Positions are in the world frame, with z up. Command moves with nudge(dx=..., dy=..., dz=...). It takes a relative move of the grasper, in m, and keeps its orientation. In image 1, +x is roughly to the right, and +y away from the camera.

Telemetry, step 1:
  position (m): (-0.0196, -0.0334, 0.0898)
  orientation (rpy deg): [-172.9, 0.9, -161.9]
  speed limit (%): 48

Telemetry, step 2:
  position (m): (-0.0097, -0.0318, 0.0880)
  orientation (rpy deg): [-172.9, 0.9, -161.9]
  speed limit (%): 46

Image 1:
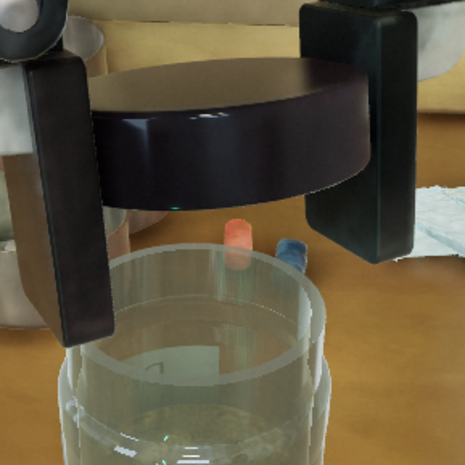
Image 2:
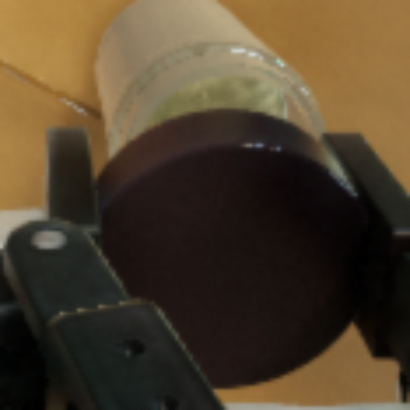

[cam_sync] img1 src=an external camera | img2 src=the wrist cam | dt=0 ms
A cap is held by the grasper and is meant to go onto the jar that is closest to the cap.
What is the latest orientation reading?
[-172.9, 0.9, -161.9]

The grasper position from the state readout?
(-0.0097, -0.0318, 0.0880)

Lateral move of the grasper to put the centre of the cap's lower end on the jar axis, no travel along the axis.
nudge(dx=-0.0035, dy=-0.0056, dz=0.0000)

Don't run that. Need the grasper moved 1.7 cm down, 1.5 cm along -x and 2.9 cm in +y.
nudge(dx=-0.0150, dy=0.0290, dz=-0.0170)

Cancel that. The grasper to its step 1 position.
nudge(dx=-0.0099, dy=-0.0016, dz=0.0018)
